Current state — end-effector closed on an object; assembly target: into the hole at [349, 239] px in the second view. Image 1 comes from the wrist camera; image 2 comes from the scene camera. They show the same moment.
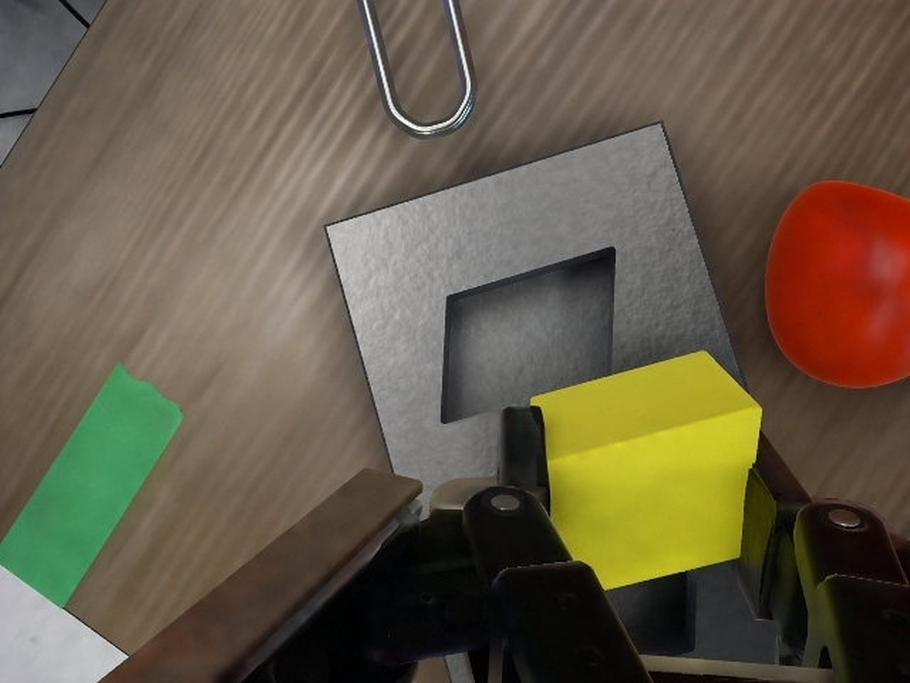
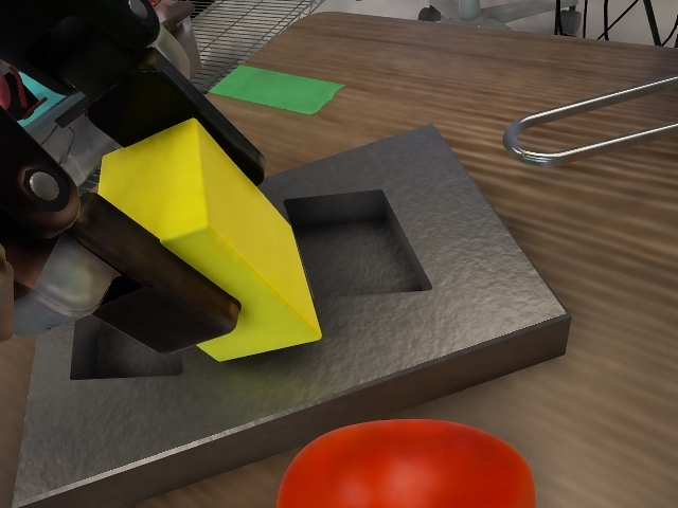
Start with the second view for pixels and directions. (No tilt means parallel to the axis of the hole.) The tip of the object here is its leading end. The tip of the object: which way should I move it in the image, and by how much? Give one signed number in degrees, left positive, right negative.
16.8°
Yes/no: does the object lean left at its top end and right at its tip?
yes
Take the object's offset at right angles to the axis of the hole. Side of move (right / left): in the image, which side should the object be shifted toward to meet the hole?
Right
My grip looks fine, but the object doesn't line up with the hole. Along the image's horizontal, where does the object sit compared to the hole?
To the left of it.
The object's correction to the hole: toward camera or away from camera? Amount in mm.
Away from camera, 10.9 mm.
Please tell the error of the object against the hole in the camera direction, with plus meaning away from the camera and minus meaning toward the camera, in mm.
-10.9 mm
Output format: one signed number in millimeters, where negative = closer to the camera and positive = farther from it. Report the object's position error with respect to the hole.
-10.9
